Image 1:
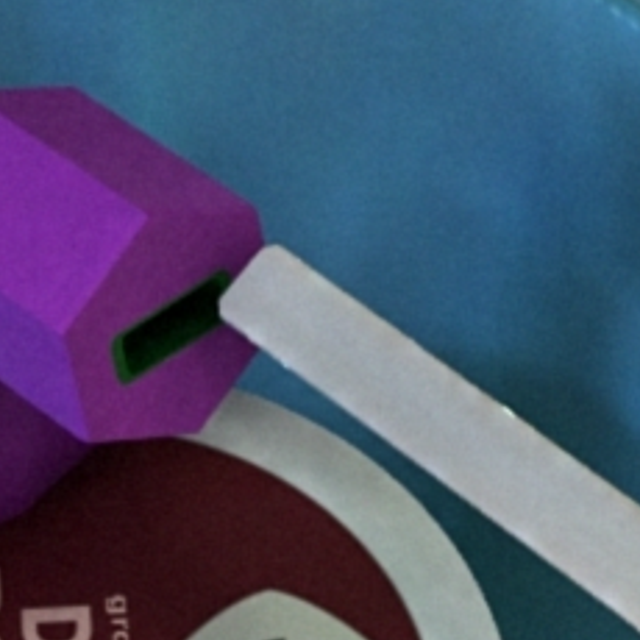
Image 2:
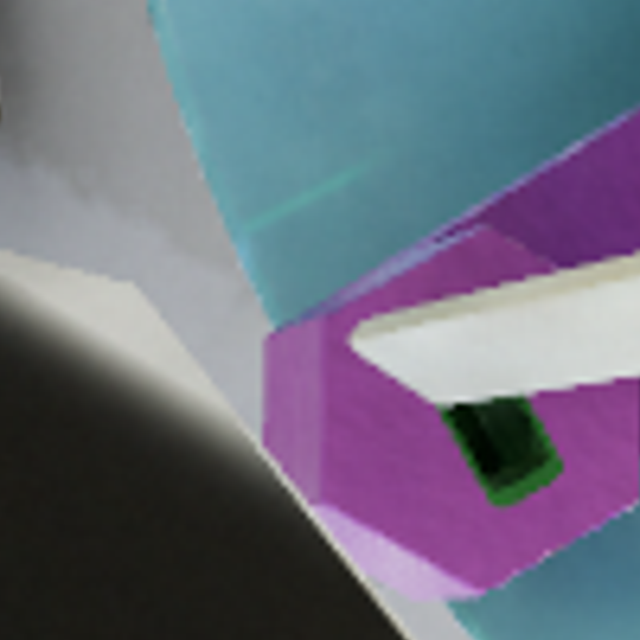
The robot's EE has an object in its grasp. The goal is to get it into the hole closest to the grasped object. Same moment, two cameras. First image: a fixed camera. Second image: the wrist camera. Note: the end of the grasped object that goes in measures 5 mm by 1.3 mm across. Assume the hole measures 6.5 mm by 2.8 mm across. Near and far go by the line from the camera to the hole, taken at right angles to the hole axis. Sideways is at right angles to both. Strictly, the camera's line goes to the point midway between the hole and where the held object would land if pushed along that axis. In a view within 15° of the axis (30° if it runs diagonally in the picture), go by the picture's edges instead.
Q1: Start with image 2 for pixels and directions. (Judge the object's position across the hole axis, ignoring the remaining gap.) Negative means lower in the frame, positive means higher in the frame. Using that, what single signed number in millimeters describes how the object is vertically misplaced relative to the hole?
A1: +1.7 mm
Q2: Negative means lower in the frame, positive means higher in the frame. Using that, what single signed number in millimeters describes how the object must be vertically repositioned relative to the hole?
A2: -1.7 mm
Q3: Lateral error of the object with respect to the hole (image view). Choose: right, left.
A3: Left
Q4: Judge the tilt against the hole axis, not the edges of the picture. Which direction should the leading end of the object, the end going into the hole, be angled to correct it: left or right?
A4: right
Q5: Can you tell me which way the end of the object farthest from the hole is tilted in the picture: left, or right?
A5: Right
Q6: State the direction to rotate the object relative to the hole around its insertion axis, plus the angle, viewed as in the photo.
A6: clockwise, 27°
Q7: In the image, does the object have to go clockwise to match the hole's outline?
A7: Yes.
